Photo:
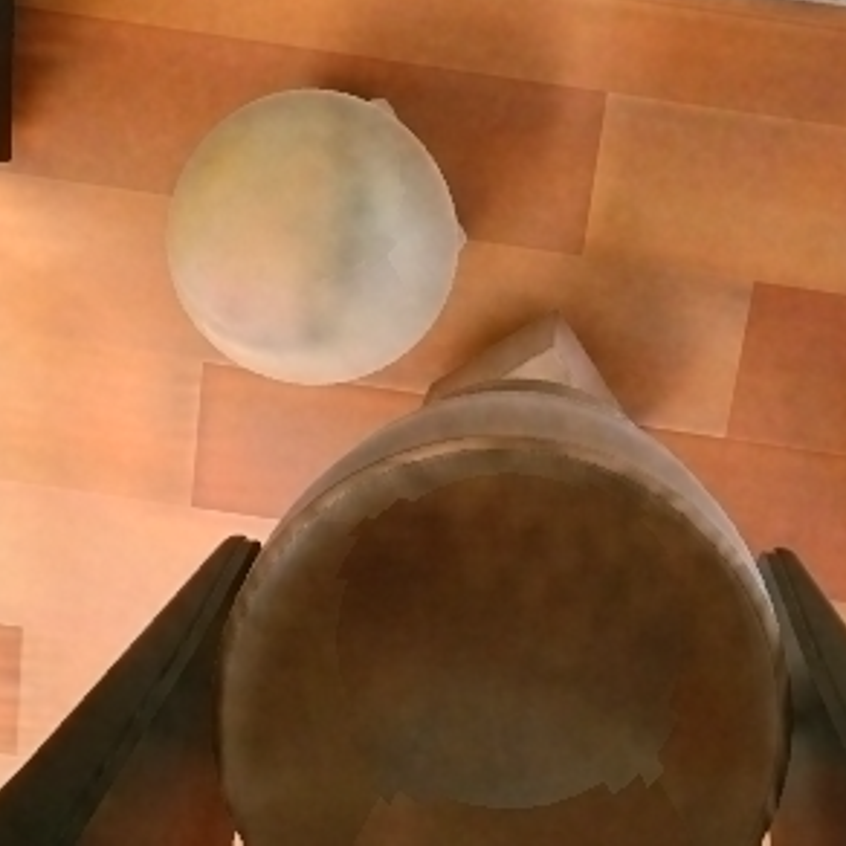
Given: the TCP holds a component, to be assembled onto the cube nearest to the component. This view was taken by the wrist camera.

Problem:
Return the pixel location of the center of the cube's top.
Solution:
(526, 464)

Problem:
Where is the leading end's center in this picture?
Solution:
(519, 536)

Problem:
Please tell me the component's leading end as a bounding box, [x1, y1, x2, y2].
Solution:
[359, 377, 679, 691]

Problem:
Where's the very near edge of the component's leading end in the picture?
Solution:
(539, 378)

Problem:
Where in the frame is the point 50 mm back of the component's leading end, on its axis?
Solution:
(504, 689)

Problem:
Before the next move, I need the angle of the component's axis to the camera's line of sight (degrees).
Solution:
15 degrees

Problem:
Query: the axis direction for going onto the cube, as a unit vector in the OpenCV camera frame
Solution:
[0.03, -0.22, 0.97]

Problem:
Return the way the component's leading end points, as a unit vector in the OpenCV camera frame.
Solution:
[0.00, -0.09, 1.00]

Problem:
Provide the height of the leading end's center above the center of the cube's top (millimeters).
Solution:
41.9 mm

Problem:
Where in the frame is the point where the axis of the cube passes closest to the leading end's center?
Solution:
(512, 574)

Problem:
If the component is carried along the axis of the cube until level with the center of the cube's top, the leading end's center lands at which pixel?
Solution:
(532, 433)

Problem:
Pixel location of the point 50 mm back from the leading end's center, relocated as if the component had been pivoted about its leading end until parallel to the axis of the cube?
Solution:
(489, 763)

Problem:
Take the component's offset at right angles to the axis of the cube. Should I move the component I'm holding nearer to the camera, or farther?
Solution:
I should move it farther.

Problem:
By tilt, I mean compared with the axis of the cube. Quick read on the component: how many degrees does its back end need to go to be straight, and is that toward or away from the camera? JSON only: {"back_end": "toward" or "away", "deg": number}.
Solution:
{"back_end": "away", "deg": 8}

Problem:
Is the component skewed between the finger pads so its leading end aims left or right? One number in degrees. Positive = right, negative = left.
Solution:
0
